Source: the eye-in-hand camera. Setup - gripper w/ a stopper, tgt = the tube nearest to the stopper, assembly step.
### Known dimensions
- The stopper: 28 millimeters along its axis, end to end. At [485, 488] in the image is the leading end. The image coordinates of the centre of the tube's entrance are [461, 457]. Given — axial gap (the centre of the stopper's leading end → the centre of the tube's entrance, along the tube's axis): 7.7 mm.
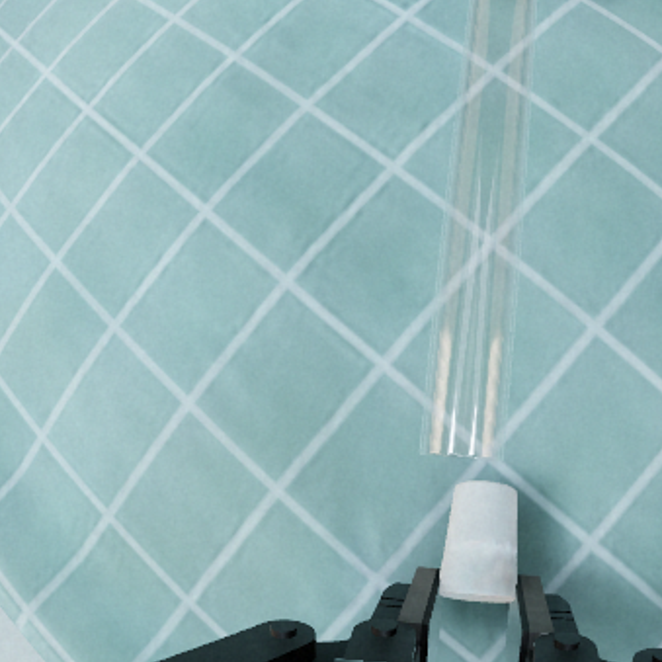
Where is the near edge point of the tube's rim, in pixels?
[459, 458]
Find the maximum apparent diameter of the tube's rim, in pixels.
77
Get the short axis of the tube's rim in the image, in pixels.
2
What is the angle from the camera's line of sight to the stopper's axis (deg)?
75
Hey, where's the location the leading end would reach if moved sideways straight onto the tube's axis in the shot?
[458, 489]
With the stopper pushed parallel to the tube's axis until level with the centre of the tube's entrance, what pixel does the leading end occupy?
[488, 459]
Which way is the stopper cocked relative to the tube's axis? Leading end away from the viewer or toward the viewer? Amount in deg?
19° away
